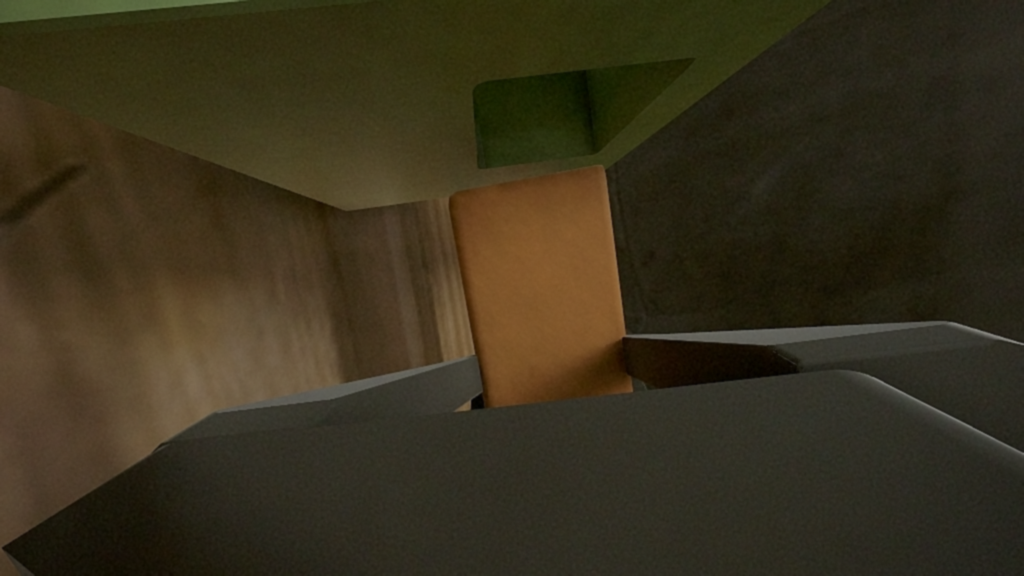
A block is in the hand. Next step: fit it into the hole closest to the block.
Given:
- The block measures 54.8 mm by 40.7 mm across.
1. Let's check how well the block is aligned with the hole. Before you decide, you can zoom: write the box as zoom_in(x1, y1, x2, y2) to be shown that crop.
zoom_in(270, 0, 790, 520)
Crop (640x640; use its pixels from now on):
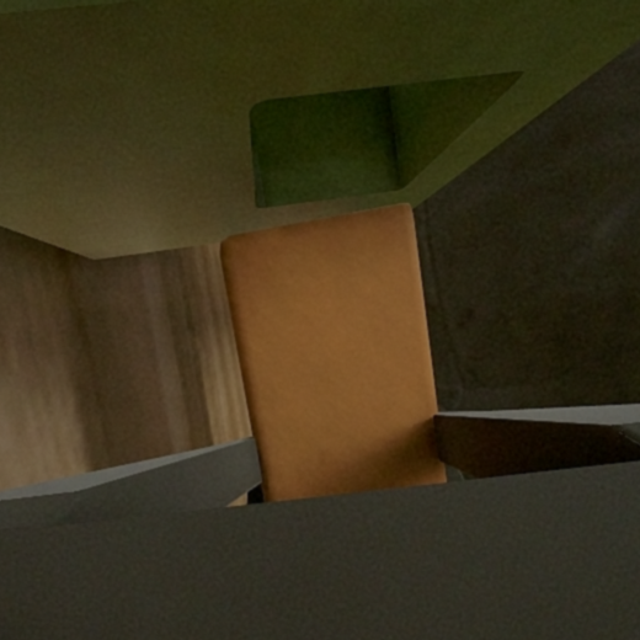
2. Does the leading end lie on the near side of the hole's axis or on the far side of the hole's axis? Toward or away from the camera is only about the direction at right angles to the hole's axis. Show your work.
Leading end at (316,237), hole at (351,160)
Gap along the axis ≈ 13.6 mm
Pushed straight in, it lands at (309,185)
Its miss has a component of 15.8 px to the far side
Scale that way ≈ 1.35 px/mm
Offset = 15.8 / 1.35 = 11.7 mm
Final answer: far side
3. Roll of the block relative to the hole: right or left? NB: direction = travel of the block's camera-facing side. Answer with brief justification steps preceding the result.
Across its leading end, its midline runs from (244,250) to (392,223)
Matched to the hole, that would run from (242,248) to (389,226)
So it's rolled about 10° left
Final answer: left
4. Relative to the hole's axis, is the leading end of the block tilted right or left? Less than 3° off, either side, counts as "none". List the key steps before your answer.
Leading end at (316,237)
50 mm back along its center line: (344,417)
If it were straight, that would be at (343,419)
The difference has a component of 1.4 px right
At about 3.59 px/mm, that's 1.4 / 3.59 = 0.4 mm
Its rear end leans asin(0.4 / 50) = 0° that way
Final answer: none
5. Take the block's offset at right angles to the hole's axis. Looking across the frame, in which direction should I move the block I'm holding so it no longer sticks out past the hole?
To the right.
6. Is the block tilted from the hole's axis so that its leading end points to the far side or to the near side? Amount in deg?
near side, 1°
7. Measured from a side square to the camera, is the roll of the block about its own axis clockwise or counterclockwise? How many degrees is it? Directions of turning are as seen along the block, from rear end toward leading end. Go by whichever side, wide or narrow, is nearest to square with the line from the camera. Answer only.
counterclockwise, 1°
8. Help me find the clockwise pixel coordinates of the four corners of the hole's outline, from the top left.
(248,101), (529,69), (402,189), (255,209)
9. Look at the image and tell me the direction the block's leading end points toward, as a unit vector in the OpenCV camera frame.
[-0.16, -0.98, -0.12]
